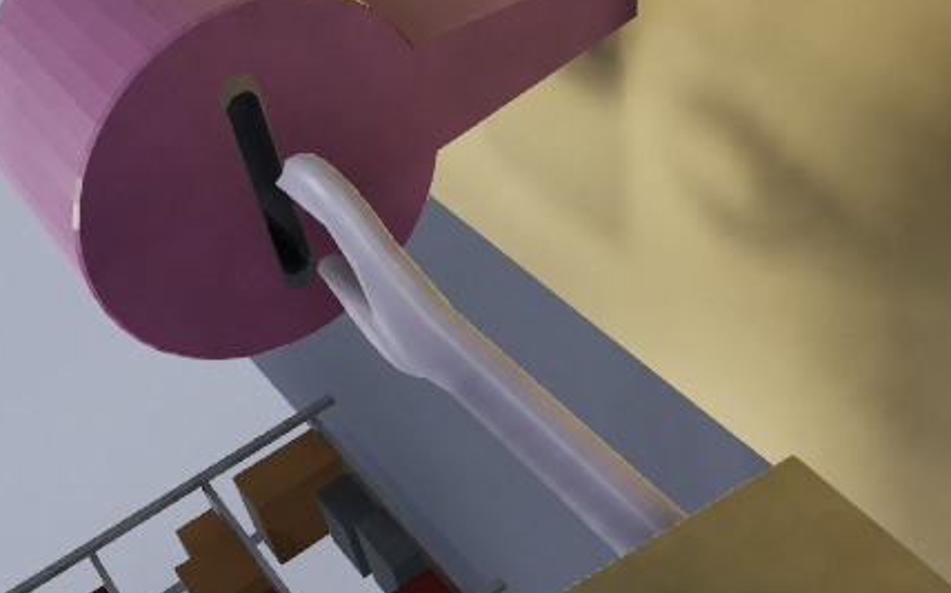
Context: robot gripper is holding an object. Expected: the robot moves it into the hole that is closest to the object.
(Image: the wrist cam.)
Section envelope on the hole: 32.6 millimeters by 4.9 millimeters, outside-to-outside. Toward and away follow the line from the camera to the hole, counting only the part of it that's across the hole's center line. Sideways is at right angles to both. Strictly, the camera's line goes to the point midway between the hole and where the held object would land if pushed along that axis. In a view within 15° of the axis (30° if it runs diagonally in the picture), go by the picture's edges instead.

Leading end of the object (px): (304, 215)
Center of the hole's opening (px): (271, 187)
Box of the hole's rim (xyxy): [228, 92, 310, 274]
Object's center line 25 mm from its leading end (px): (395, 299)
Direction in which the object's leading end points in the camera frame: [-0.49, -0.43, 0.76]
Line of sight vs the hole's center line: 39°
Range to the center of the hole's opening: 19.3 cm
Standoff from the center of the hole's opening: 0.0146 m
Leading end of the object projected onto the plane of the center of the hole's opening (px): (254, 169)
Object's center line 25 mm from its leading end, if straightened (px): (405, 307)
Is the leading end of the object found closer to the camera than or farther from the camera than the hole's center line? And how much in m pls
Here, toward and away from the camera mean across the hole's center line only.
0.0044 m closer
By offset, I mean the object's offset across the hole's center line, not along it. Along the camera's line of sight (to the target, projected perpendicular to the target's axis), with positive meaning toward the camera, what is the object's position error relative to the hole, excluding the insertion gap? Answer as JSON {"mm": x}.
{"mm": 4.4}
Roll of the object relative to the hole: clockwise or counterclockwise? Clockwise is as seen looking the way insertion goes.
Counterclockwise
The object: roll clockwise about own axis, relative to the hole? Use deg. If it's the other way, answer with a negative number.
-4
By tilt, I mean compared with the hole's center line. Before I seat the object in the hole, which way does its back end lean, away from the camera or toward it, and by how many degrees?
Toward the camera, by 5 degrees.
